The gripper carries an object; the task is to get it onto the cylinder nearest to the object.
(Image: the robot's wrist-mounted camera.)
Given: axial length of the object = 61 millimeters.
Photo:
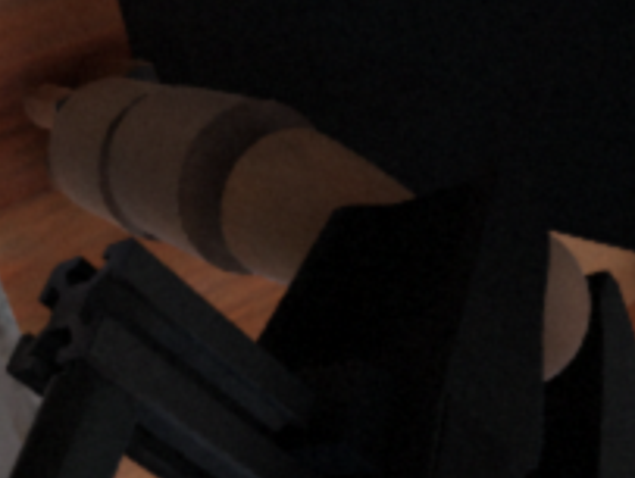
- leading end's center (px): x=289, y=204
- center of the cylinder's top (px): x=257, y=188
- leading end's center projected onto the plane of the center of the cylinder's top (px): x=267, y=196

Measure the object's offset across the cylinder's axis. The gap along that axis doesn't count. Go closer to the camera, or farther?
Closer.

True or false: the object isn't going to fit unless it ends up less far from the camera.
True
